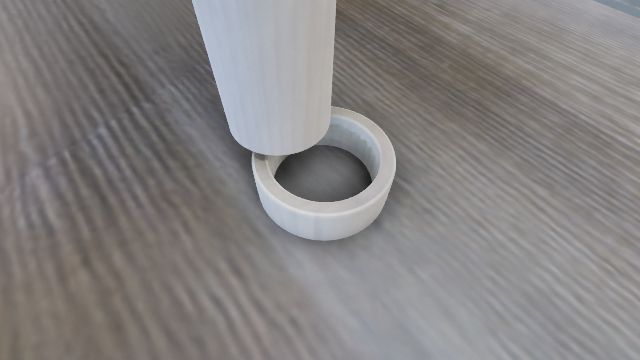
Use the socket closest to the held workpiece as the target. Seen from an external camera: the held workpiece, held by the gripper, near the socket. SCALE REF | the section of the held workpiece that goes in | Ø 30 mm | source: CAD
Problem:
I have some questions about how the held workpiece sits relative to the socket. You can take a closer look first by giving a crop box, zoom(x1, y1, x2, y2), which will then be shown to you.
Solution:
zoom(140, 0, 450, 310)
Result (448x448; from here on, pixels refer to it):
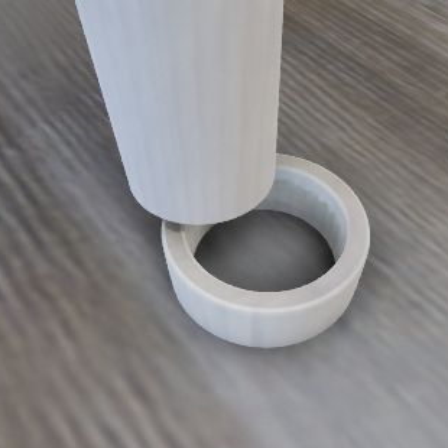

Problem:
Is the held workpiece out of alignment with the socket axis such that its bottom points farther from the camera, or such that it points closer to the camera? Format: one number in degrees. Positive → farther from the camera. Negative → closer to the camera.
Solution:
-2

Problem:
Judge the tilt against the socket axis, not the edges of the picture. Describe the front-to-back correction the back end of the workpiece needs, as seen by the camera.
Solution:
Leaning toward the camera

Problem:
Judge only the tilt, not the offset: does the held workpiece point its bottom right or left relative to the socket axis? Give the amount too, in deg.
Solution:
0°

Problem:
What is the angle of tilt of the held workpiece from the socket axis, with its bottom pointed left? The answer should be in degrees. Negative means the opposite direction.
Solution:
0

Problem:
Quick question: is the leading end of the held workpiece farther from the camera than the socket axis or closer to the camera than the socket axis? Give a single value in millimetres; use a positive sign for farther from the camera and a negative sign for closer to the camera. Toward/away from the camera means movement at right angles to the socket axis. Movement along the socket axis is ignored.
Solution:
10.8

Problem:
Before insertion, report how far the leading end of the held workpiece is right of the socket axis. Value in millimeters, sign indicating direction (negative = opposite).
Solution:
-12.5
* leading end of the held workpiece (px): x=202, y=170
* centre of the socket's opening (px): x=265, y=220
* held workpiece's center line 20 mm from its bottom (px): x=192, y=82
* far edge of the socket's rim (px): x=260, y=163
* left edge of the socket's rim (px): x=181, y=224
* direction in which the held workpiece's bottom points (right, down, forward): [-0.02, 0.60, 0.80]
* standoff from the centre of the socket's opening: 4.0 mm
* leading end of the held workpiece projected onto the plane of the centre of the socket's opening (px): x=204, y=184
